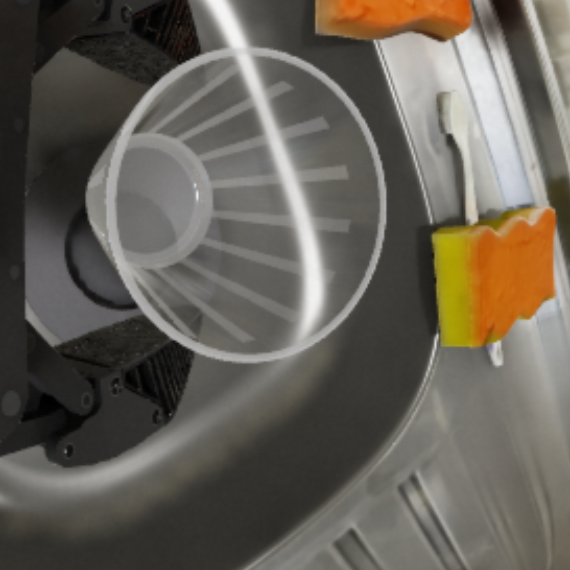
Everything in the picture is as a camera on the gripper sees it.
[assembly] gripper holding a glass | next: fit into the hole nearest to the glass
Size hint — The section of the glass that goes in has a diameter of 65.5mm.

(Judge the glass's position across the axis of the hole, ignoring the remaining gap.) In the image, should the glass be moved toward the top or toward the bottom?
Bottom
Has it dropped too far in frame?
No
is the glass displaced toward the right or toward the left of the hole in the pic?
toward the right
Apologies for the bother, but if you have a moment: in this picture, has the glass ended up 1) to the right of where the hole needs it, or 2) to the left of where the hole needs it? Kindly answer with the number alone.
1
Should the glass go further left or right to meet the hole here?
left
